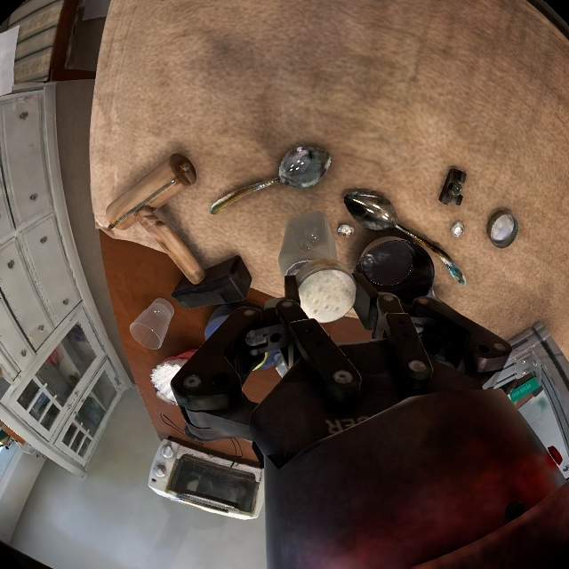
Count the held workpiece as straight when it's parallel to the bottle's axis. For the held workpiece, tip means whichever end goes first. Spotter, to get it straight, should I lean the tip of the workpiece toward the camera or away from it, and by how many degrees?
Toward the camera, 4°

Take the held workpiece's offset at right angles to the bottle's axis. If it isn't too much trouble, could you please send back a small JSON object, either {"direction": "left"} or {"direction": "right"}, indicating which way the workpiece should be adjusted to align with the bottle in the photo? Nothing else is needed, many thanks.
{"direction": "left"}

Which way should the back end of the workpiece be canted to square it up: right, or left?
It should be canted left.

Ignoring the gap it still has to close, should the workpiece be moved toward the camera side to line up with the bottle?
No

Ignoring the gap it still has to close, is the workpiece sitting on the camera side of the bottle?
Yes

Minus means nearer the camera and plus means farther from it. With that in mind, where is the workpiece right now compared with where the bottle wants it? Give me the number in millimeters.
-13.6 mm
